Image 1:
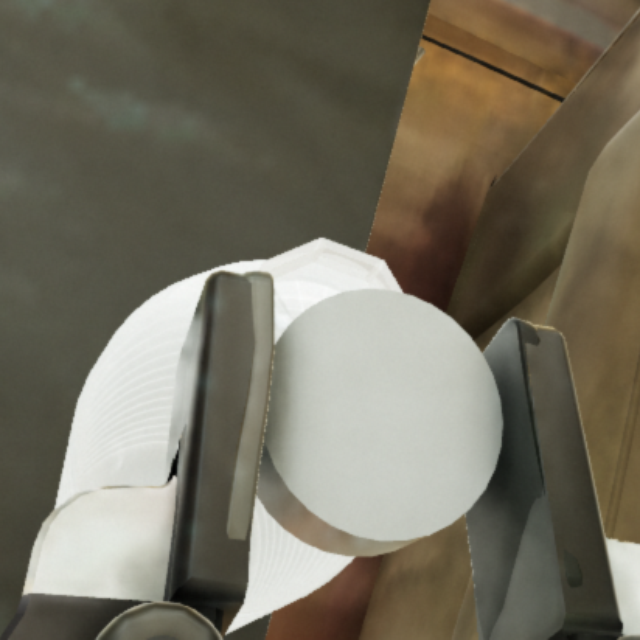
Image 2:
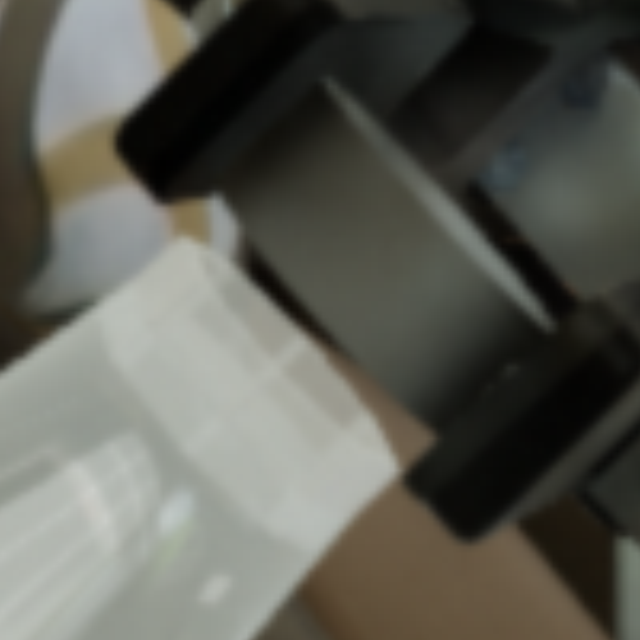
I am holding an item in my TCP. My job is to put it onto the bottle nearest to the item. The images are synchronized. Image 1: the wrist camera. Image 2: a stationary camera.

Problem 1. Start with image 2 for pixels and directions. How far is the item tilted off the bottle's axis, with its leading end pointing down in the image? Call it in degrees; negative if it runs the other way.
0
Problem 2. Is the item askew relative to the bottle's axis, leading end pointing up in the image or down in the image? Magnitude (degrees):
0 degrees
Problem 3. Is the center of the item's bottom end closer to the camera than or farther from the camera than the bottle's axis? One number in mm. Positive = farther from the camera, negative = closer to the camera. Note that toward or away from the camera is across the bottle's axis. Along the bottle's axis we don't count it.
+16.1
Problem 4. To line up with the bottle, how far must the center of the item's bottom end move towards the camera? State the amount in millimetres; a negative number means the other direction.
+16.1
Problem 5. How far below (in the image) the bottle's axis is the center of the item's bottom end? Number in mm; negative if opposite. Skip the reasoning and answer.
-0.2
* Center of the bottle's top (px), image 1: x=332, y=320
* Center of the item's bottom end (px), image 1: x=356, y=433
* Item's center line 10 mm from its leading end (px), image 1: x=380, y=411
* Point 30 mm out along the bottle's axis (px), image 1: x=407, y=224
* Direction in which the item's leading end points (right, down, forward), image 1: [-0.33, 0.45, 0.83]
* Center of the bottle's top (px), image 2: x=291, y=352
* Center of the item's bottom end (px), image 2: x=334, y=307
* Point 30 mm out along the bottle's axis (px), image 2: x=578, y=84
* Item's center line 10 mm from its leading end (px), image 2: x=425, y=224
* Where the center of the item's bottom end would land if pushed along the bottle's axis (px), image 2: x=309, y=331
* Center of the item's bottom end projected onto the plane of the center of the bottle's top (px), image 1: x=349, y=438
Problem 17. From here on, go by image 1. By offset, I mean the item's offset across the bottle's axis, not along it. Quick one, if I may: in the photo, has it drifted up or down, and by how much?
Down, 15.8 mm
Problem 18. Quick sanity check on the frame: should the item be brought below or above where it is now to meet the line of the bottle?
Above
